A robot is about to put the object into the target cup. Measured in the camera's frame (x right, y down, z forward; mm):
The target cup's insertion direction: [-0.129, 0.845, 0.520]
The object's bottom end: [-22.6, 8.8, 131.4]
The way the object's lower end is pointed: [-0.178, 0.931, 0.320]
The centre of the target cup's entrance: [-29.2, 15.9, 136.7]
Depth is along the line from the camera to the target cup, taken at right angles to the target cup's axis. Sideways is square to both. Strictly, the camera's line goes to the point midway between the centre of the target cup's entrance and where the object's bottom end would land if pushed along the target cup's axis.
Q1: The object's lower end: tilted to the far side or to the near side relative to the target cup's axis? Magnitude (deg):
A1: near side, 11.9 degrees
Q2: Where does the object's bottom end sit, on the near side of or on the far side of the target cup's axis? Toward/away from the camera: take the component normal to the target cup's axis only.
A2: near side
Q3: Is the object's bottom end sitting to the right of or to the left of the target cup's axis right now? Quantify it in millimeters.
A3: right, 5 mm
